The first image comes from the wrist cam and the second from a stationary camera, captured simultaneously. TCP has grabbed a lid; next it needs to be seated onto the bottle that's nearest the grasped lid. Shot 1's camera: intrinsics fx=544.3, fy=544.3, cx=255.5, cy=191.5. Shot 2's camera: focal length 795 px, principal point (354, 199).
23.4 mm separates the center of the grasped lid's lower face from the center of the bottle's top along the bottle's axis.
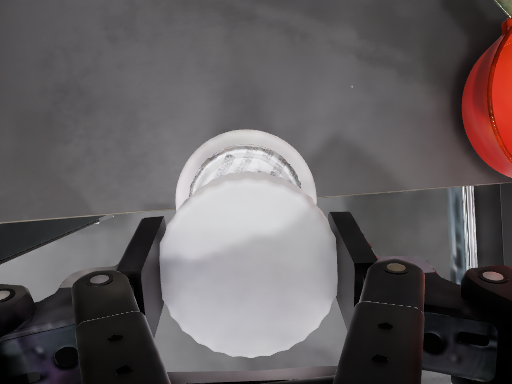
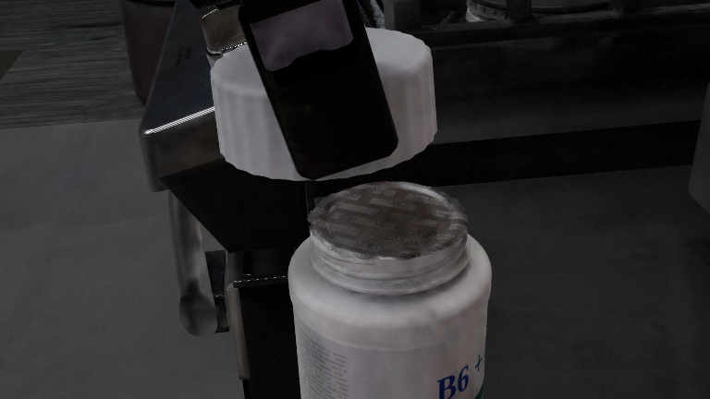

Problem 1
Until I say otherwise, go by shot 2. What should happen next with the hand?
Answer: Tilt the lid's tail end 3° right, pivoting on its leading end. Shift the lid 14 mm right and 1 mm away from the camera. Then guide it straight on.
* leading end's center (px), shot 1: (249, 254)
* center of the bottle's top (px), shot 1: (246, 204)
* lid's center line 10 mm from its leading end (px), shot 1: (249, 262)
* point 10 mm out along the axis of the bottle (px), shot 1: (246, 206)
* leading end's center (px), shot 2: (328, 134)
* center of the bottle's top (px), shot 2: (387, 215)
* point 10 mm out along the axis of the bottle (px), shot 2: (387, 180)
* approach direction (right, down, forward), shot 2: [0.03, 0.88, 0.47]
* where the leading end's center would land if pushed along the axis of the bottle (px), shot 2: (332, 220)
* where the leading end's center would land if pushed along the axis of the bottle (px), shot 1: (249, 243)
